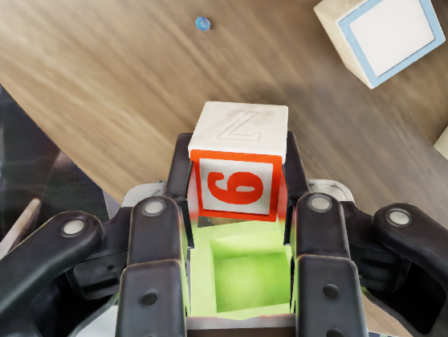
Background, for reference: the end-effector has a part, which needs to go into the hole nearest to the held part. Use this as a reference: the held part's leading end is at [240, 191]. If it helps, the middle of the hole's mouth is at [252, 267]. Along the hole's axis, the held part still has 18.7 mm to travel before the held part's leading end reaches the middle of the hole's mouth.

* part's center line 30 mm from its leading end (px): [240, 125]
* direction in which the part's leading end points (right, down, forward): [0.00, 0.78, 0.63]
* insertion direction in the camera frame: [0.06, 0.73, 0.68]
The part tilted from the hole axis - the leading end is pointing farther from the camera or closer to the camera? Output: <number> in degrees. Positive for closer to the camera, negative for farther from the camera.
3.8
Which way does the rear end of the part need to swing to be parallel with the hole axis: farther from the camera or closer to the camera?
closer
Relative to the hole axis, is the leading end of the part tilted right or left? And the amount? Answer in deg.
left, 4.1°
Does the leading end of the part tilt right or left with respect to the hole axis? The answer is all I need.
left
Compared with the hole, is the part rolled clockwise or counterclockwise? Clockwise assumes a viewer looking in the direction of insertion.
clockwise
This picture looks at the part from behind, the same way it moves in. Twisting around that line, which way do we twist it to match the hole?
Counterclockwise.
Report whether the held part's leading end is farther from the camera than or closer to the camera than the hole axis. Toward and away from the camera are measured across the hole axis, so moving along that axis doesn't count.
farther
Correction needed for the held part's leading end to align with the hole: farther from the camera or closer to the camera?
closer
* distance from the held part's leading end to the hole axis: 21.8 mm
